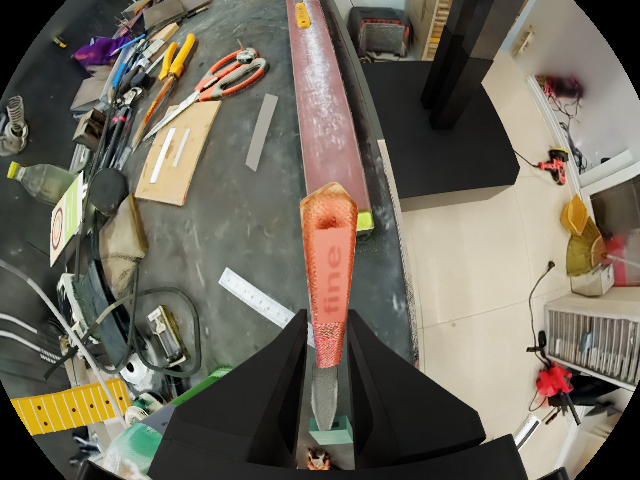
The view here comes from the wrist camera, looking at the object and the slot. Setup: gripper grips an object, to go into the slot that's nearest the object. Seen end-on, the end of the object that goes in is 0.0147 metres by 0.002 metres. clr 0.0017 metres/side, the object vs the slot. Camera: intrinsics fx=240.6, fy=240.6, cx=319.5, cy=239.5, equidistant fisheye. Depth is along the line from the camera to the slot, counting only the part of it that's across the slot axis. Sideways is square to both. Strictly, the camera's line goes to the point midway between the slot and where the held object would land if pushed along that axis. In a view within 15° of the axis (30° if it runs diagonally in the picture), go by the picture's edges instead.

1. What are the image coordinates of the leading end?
(324, 430)
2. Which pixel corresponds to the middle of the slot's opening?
(328, 425)
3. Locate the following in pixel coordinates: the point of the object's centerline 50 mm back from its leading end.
(325, 402)
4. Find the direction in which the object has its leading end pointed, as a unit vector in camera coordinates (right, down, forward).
[0.01, 0.93, 0.38]
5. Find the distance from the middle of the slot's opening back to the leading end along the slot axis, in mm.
4.3 mm
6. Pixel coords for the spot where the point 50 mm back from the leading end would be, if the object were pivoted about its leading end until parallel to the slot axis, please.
(308, 404)
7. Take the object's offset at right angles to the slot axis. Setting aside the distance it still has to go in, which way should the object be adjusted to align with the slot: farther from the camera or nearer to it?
Farther
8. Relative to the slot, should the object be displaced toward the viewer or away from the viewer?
Away from the viewer
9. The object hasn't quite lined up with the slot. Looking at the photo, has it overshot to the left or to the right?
It has overshot to the left.
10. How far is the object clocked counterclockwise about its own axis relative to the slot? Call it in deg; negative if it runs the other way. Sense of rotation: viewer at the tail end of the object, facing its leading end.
12
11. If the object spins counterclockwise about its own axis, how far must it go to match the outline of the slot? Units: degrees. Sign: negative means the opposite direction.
-12
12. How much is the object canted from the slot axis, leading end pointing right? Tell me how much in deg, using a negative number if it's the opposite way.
-12
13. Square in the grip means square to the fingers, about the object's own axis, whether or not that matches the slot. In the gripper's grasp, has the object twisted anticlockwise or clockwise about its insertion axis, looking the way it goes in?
Anticlockwise
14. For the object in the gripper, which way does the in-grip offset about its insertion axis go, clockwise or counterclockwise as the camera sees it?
counterclockwise
